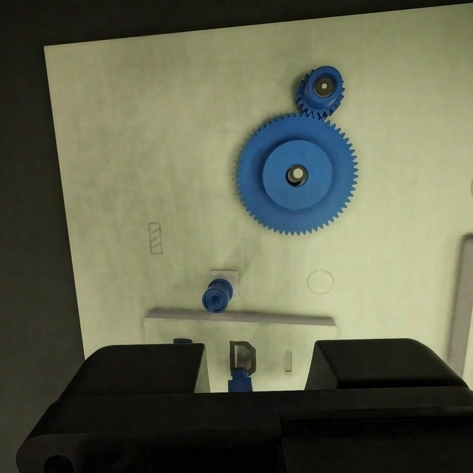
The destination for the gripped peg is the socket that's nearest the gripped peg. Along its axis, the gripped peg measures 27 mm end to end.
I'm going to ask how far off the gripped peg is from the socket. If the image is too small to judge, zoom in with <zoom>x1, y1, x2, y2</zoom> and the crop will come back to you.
<zoom>200, 310, 300, 410</zoom>
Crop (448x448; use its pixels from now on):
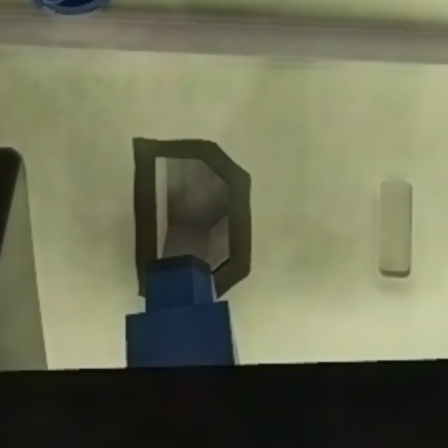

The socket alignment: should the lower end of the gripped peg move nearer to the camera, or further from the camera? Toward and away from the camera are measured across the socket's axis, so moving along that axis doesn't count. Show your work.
Leading end at (186, 307), socket at (192, 221)
Gap along the axis ≈ 9.4 mm
Pushed straight in, it lands at (194, 259)
Its miss has a component of 36.5 px further from the camera
Scale that way ≈ 6.56 px/mm
Offset = 36.5 / 6.56 = 5.6 mm
So: Nearer

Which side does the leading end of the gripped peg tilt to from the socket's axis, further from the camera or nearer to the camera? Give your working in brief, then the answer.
Leading end at (186, 307)
10 mm back along its center line: (190, 373)
If it were straight, that would be at (177, 365)
The difference has a component of 7.0 px further from the camera
At about 7.23 px/mm, that's 7.0 / 7.23 = 1.0 mm
Its back end leans asin(1.0 / 10) = 6° that way, so its leading end points nearer to the camera
So: Nearer

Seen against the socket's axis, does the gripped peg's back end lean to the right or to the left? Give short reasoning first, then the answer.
Leading end at (186, 307)
10 mm back along its center line: (190, 373)
If it were straight, that would be at (177, 365)
The difference has a component of 14.1 px to the right
At about 8.36 px/mm, that's 14.1 / 8.36 = 1.7 mm
Its back end leans asin(1.7 / 10) = 10° that way, so its leading end points to the left
So: Right
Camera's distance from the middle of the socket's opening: 17.8 cm
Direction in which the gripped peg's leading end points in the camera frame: [-0.03, -0.29, 0.96]
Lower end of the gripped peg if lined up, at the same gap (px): (184, 267)
